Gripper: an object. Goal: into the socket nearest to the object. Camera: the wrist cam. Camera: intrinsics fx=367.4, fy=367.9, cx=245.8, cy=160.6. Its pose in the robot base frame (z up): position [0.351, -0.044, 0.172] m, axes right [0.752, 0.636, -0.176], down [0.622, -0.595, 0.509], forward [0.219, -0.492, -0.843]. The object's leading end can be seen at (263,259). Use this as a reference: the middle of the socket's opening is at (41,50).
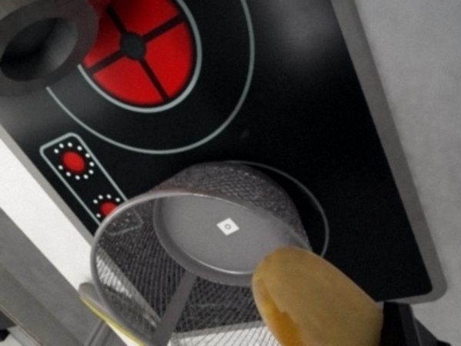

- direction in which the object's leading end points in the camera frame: [-0.72, -0.69, 0.00]
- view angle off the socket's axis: 57.6°
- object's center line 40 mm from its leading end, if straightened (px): (337,343)
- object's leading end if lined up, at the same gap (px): (246,283)
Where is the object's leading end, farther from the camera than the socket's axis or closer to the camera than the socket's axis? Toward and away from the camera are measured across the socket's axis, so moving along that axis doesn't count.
farther
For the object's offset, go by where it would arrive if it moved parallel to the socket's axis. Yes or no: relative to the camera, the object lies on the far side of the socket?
Yes
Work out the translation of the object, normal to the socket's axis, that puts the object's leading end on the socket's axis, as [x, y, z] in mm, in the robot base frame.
[-4.3, -0.8, 13.9]
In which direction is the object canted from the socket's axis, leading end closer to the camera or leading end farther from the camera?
closer
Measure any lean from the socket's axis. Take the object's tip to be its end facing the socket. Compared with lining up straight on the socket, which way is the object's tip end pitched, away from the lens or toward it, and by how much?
Toward the lens, 1.8°
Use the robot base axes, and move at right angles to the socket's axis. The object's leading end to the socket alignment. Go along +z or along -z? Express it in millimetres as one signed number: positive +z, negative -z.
13.9
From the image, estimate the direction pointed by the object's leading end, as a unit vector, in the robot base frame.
[-0.97, -0.05, -0.22]
